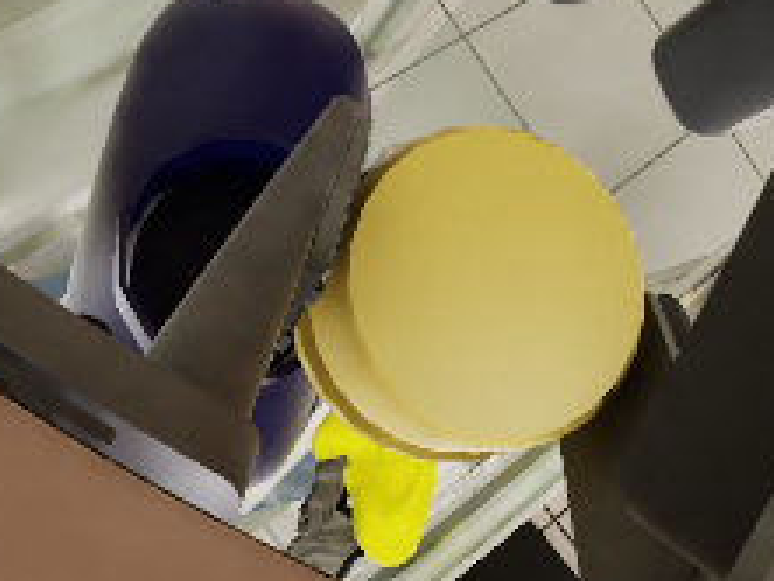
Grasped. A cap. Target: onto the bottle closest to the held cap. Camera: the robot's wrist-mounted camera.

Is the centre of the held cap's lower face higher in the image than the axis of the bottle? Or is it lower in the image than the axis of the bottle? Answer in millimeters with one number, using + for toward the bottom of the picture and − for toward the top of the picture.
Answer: 7.2
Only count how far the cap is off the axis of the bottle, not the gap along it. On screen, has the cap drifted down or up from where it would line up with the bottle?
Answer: Down
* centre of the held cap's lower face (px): (441,308)
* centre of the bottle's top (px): (242,253)
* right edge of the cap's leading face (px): (580,319)
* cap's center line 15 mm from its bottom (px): (476,292)
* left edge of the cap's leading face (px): (288,292)
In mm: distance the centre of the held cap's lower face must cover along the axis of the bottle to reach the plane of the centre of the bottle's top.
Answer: Unclear from nearly end-on: roughly 5 to 22 mm. A look from the side would settle it.
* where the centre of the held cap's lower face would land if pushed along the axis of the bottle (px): (418,317)
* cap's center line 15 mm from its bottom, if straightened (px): (476,292)
